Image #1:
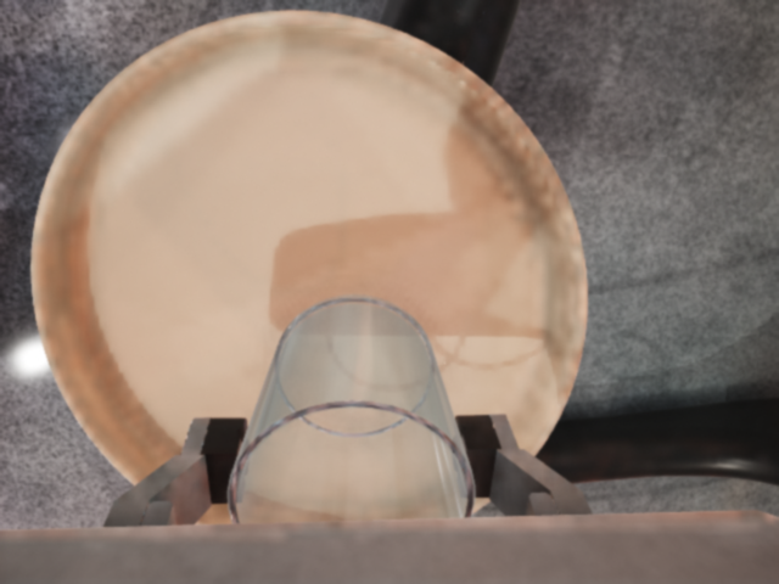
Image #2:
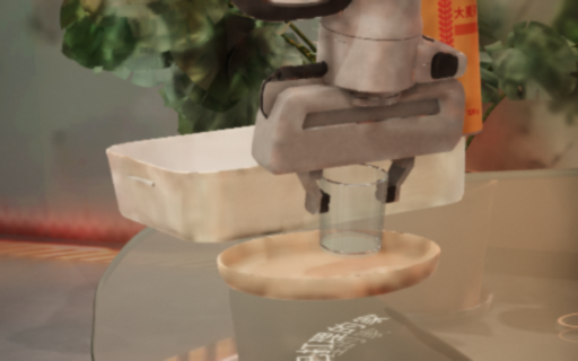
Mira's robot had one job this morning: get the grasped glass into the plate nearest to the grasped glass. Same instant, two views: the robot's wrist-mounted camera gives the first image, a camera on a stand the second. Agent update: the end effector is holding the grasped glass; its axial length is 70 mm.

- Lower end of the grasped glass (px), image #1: (354, 363)
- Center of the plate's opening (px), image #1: (316, 314)
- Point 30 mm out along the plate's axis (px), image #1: (310, 341)
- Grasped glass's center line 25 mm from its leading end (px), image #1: (354, 403)
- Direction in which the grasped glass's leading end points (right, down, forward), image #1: [-0.04, -0.40, 0.92]
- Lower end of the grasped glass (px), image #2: (350, 247)
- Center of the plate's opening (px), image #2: (327, 252)
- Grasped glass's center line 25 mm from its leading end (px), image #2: (351, 221)
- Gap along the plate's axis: 5.1 mm
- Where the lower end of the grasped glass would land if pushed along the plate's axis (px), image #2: (350, 253)
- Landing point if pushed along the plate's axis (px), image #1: (355, 358)
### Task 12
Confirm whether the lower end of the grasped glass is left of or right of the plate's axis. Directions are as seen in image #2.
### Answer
Right
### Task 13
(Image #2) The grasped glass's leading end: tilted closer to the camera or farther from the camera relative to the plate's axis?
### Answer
Farther
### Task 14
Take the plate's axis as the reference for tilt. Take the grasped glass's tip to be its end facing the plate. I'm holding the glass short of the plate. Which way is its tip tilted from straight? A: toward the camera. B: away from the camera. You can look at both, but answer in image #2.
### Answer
B
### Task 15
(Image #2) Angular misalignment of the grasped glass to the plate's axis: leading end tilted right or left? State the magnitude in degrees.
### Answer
5° left
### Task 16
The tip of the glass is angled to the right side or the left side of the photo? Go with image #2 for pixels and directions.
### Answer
It is angled to the left side.
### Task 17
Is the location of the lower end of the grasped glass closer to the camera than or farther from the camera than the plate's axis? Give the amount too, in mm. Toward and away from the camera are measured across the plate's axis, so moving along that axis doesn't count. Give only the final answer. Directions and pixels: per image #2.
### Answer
6.7 mm closer
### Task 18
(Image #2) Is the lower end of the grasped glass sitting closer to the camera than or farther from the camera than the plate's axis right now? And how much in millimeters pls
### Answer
6.7 mm closer
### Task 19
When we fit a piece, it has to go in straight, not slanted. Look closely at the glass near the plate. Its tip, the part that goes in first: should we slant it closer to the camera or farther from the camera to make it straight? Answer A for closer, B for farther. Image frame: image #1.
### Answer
B
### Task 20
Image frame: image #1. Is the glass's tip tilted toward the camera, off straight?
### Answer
Yes.
